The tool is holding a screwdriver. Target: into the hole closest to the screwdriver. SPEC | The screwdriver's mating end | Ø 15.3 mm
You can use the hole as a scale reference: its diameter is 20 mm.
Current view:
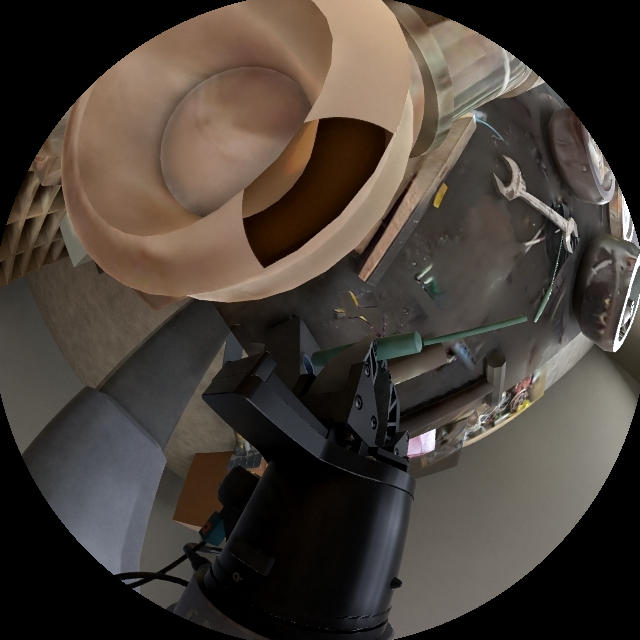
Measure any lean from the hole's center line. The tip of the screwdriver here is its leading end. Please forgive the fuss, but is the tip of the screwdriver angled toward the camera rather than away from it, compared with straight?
No

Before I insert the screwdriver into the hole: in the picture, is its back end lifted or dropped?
Dropped

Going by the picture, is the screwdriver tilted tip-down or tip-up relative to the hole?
tip-up

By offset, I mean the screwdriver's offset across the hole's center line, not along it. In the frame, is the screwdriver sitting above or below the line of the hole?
Above

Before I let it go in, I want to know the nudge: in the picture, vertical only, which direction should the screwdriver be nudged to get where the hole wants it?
Down
